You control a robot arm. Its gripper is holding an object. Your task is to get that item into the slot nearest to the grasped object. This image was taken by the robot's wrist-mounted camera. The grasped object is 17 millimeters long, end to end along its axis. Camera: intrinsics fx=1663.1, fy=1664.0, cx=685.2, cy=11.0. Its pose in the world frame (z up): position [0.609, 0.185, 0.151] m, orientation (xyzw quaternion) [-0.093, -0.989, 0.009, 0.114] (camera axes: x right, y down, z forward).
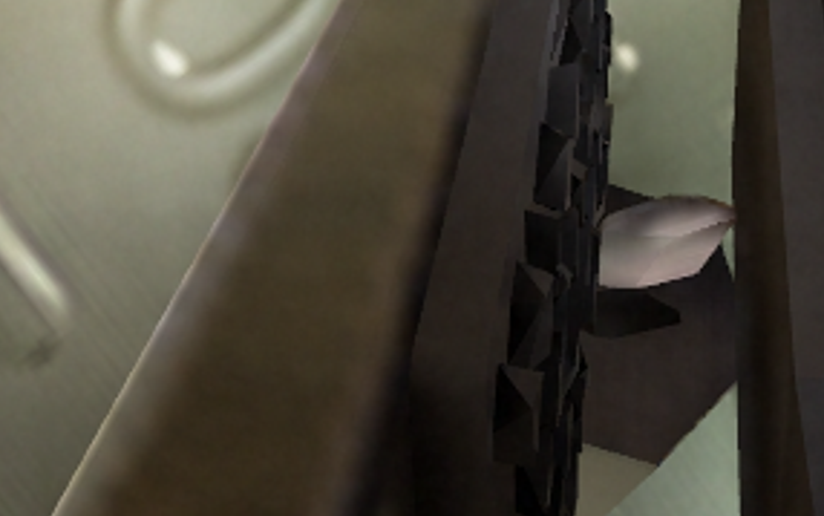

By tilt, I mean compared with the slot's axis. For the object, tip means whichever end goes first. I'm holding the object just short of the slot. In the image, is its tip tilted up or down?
Up
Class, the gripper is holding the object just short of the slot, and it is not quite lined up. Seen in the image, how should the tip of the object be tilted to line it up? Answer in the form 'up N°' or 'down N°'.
down 8°
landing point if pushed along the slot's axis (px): (632, 277)
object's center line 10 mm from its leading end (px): (658, 238)
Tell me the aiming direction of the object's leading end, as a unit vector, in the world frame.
[0.00, 0.31, -0.95]
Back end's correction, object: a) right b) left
a
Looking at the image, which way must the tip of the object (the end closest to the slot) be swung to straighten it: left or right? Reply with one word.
left
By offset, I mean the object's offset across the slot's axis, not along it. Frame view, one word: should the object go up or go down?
down
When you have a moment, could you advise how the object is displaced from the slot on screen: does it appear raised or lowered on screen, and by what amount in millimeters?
Raised, 2.3 mm
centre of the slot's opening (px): (613, 313)
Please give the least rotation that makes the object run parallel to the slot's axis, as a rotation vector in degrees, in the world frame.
[6, -8, -2]
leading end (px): (634, 273)
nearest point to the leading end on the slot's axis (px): (615, 309)
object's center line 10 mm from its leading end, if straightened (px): (677, 214)
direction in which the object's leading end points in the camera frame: [-0.16, 0.34, 0.93]
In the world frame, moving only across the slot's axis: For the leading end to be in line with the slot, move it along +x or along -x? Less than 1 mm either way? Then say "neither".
+x
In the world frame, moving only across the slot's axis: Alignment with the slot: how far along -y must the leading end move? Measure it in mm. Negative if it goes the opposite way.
-1.7
